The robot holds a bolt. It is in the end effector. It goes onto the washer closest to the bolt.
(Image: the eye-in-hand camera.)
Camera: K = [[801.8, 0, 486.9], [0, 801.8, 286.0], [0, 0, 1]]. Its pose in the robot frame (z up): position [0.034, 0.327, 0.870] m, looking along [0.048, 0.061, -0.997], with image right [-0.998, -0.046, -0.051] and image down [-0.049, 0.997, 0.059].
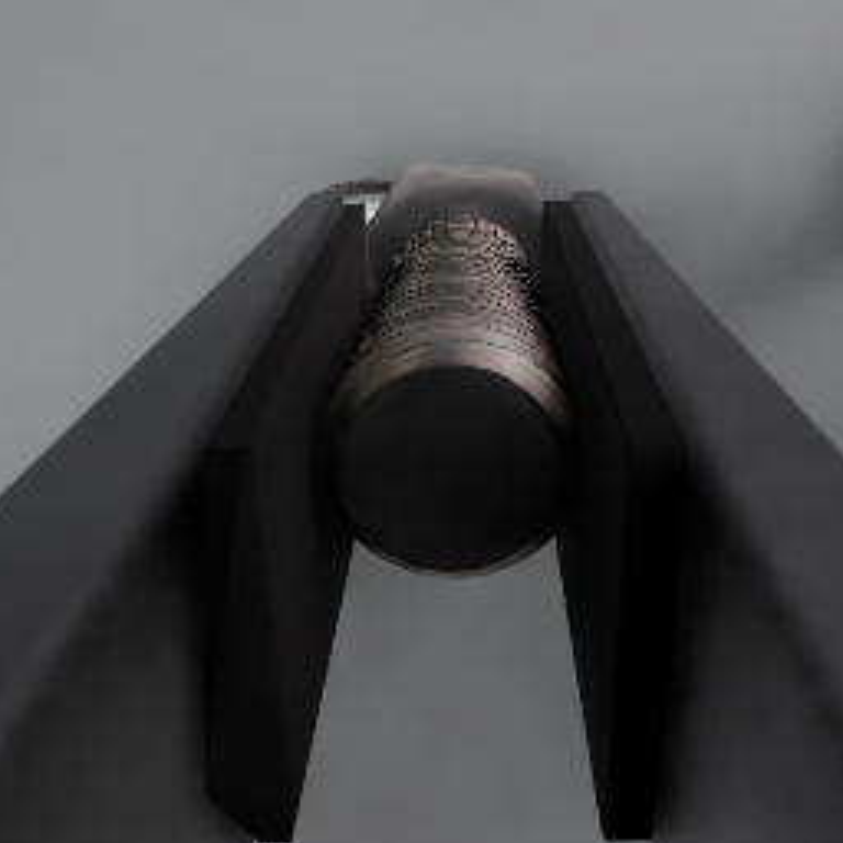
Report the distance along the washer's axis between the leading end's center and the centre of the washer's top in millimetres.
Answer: Can't tell exactly when looking along the axis: about 0 to 9 mm. A side view would settle it.
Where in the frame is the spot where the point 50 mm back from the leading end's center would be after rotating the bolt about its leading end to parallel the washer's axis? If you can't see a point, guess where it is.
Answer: (413,284)
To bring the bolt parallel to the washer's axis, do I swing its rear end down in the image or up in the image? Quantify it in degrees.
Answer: up, 10 degrees
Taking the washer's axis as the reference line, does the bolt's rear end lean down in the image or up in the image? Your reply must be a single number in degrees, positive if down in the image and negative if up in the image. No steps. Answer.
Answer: 10
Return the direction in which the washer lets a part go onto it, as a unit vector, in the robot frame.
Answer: [0.00, 0.00, -1.00]
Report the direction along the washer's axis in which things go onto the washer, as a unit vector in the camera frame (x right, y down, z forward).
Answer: [0.05, -0.06, 1.00]
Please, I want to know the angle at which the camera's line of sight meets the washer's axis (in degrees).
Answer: 12 degrees
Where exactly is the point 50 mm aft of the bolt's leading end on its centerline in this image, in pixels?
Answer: (455,387)
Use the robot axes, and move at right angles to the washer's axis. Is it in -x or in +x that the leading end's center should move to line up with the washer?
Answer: +x
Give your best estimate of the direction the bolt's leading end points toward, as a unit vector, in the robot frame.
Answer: [0.08, -0.18, -0.98]
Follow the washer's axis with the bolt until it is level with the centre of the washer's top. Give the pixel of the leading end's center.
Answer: (463,264)
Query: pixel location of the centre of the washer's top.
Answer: (369,297)
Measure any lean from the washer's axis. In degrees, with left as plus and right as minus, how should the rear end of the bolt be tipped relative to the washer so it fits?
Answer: +4°
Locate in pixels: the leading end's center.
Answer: (461,265)
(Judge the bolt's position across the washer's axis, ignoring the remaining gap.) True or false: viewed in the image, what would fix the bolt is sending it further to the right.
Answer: False
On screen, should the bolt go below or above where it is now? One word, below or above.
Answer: below
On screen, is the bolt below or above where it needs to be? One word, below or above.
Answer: above
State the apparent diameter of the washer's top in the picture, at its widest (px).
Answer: 236 px
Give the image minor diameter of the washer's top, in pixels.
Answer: 230 px
